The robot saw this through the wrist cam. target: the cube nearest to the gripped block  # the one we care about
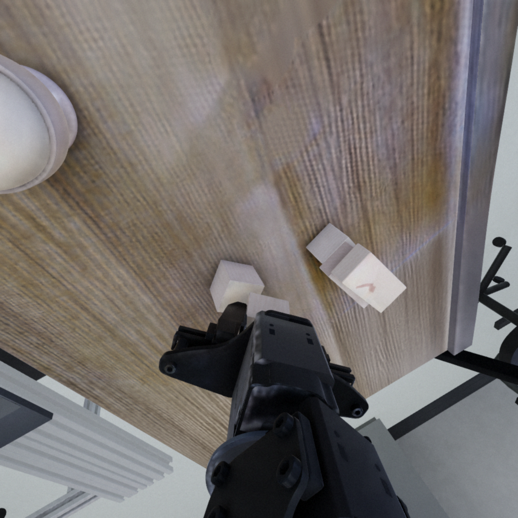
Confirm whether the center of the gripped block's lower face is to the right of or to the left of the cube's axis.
right

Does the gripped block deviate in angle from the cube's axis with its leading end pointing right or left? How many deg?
right, 19 degrees

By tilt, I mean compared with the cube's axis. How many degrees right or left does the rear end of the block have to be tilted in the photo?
19° right.

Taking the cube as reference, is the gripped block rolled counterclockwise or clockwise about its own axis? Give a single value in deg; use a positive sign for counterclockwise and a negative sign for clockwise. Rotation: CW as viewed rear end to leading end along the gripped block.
9

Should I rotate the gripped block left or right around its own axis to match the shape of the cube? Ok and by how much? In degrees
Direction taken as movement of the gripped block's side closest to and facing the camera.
right, 9 degrees

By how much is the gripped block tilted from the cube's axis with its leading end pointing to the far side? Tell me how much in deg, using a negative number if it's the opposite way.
13

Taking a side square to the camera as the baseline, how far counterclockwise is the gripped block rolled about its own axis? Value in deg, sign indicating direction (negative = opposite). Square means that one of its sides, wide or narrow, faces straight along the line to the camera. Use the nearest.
-11

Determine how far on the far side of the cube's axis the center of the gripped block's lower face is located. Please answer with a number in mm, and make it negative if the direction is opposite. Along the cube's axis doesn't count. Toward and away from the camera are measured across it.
8.4

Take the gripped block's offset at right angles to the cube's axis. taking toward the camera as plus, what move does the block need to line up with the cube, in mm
+8.4 mm

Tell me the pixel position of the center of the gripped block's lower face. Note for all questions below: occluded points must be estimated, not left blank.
(264, 311)

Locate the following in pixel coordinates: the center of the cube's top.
(241, 299)

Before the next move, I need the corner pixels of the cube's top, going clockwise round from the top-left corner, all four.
(229, 280), (265, 285), (251, 315), (216, 312)

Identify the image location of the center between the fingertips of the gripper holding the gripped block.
(263, 323)

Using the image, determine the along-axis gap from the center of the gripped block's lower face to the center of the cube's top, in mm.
14.8 mm

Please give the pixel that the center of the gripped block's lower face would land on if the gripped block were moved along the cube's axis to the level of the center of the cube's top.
(258, 299)
